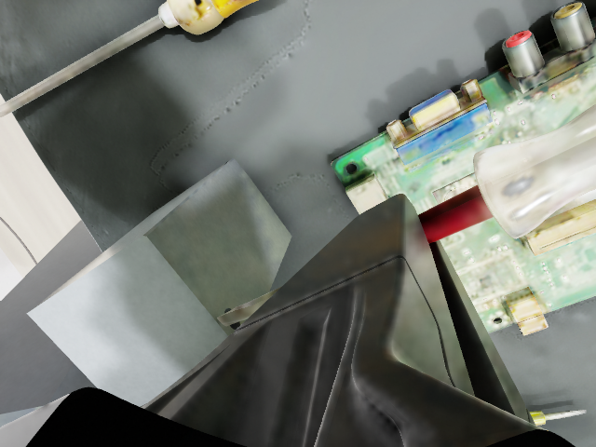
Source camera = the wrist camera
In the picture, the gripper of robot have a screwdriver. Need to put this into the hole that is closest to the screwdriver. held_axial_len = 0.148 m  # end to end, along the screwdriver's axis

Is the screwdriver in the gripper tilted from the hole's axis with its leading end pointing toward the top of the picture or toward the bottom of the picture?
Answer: up

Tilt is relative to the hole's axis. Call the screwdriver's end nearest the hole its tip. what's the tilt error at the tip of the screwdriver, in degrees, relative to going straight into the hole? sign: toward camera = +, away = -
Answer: -11.2°

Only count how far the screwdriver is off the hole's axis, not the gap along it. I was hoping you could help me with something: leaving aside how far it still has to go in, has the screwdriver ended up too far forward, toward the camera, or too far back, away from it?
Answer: forward

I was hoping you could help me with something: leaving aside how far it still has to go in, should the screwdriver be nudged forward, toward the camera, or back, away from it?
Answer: back
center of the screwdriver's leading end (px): (221, 322)
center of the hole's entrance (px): (232, 319)
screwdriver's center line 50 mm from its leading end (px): (405, 240)
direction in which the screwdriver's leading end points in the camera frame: [-0.75, 0.41, 0.52]

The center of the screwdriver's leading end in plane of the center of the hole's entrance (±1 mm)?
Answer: yes
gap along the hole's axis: 0.6 mm
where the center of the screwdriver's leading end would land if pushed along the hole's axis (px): (219, 323)
